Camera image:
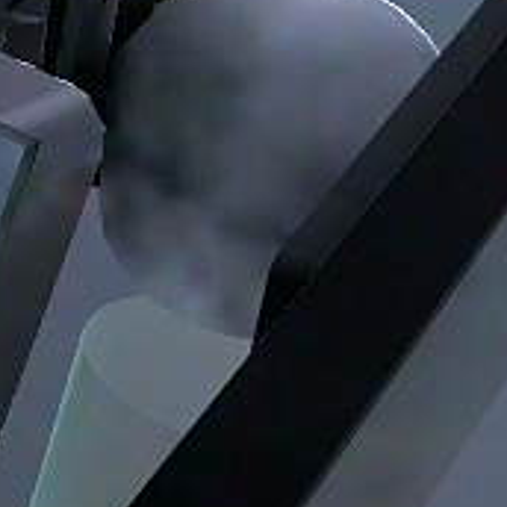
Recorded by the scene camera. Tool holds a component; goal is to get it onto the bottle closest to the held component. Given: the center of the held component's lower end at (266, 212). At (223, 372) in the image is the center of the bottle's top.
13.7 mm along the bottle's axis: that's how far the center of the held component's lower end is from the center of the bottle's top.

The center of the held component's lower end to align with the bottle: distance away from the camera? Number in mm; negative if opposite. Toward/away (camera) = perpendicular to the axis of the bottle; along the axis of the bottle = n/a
0
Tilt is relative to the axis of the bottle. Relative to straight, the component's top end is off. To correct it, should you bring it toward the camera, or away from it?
away
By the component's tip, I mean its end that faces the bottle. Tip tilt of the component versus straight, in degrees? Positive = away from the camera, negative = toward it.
+26°
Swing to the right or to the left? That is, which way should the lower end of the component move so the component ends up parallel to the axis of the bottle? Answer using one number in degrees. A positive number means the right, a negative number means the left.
-6
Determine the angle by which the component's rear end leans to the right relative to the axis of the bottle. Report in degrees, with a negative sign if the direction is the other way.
-6
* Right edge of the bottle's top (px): (363, 417)
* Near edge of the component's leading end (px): (232, 345)
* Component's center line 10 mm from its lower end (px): (279, 127)
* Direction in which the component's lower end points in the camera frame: [-0.03, 0.58, 0.81]
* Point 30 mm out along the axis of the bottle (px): (337, 21)
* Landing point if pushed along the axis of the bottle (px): (216, 367)
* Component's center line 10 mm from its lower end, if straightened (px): (304, 94)
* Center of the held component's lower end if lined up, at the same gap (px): (273, 217)
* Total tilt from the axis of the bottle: 27°
